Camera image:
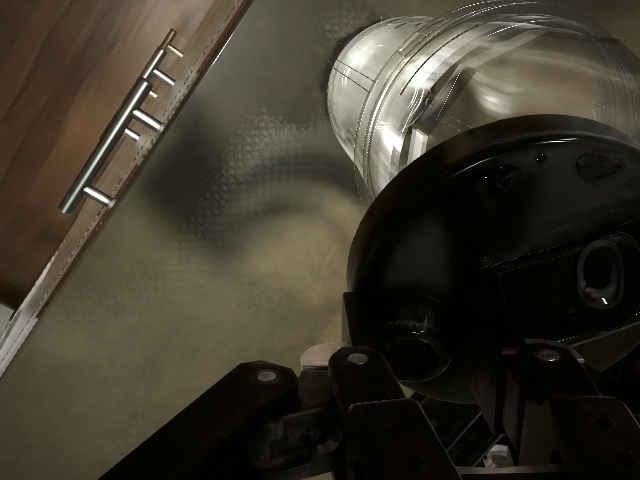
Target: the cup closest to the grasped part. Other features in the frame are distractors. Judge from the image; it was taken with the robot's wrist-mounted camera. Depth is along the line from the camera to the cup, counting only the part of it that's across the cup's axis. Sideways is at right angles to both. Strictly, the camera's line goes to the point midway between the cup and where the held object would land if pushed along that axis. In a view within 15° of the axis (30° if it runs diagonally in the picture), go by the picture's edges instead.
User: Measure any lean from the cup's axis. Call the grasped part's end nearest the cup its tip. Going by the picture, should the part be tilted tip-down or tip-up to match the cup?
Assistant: tip-down

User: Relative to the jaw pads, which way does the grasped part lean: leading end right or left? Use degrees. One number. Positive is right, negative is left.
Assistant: -3

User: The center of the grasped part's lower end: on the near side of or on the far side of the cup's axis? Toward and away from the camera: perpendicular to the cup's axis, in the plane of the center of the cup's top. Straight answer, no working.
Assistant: near side

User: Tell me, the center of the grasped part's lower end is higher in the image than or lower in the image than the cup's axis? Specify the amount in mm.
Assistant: lower, 27.7 mm

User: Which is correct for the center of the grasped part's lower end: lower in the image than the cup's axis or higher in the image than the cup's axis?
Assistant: lower

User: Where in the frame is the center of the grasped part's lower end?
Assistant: [507, 265]

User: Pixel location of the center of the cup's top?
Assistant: [548, 180]

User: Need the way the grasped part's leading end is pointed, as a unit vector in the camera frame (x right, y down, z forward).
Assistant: [-0.07, -0.57, 0.82]

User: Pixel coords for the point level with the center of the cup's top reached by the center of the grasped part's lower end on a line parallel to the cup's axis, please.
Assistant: [487, 246]

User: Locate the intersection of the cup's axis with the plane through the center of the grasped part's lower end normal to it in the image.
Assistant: [573, 194]

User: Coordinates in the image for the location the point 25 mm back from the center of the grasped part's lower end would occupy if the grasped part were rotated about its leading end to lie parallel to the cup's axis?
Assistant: [550, 305]
